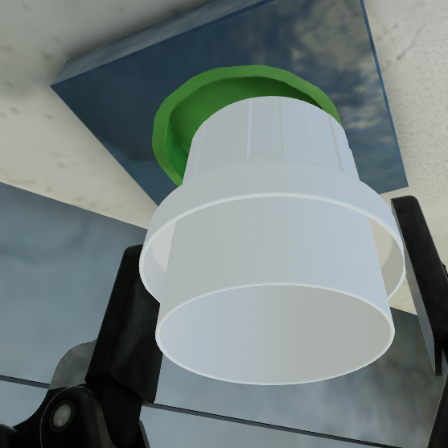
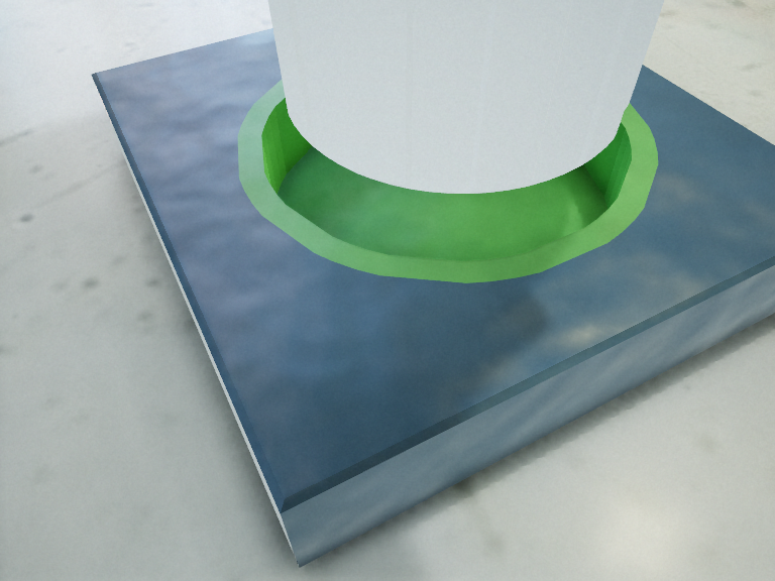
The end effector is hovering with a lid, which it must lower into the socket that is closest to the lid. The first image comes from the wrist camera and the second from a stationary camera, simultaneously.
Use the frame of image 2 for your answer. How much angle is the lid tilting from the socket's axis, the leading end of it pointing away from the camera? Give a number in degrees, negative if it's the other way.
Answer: 1
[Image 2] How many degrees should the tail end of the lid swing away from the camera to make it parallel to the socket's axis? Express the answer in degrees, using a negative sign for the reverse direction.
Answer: 1
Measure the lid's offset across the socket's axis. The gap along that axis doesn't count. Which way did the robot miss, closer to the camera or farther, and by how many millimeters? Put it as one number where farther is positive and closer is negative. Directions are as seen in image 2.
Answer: +8.2 mm
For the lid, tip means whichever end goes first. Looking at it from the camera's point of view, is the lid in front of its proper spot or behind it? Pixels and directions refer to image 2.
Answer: behind
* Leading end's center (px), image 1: (269, 159)
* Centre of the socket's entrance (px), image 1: (248, 147)
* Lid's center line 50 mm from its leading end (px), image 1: (273, 287)
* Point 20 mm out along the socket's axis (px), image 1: (248, 188)
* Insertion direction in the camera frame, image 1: [-0.02, -0.66, 0.75]
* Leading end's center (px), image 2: (452, 89)
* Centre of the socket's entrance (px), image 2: (443, 131)
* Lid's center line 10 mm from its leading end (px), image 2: (456, 34)
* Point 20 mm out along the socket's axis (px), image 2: (449, 14)
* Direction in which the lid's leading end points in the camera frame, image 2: [0.01, 0.66, 0.75]
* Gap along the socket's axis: 3.1 mm
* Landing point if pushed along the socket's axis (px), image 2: (451, 105)
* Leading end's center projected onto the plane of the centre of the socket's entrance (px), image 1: (269, 153)
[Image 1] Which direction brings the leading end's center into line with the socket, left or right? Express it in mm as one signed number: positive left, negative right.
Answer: 7.7
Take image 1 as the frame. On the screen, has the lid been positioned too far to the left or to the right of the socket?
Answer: It has been positioned too far to the right.
